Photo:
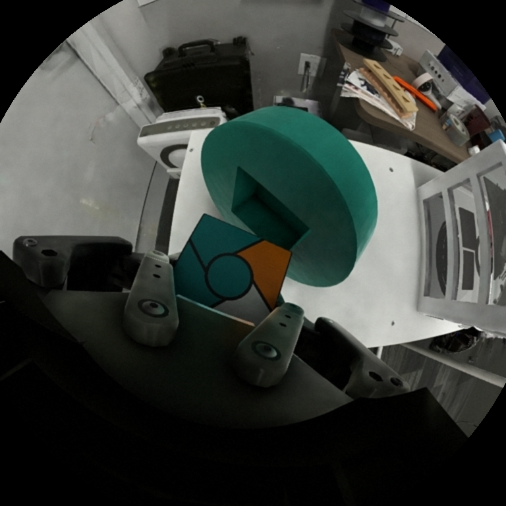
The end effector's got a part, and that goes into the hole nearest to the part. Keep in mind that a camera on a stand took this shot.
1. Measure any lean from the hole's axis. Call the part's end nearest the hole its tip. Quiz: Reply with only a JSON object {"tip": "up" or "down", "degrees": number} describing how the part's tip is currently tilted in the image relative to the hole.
{"tip": "up", "degrees": 21.1}
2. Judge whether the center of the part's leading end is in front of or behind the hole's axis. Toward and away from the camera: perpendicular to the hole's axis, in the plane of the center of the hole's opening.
Behind
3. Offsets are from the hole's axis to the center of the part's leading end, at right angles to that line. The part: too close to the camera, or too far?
Too far
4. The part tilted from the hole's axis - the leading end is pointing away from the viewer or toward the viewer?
Away
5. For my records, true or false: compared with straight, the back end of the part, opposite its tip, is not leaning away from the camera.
True
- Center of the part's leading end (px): (240, 249)
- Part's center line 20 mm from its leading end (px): (229, 274)
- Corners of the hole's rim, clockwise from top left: (237, 165), (312, 230), (281, 258), (231, 211)
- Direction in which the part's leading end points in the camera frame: [0.34, -0.84, 0.42]
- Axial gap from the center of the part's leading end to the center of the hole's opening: 28.2 mm
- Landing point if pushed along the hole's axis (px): (266, 225)
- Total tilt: 23.0°
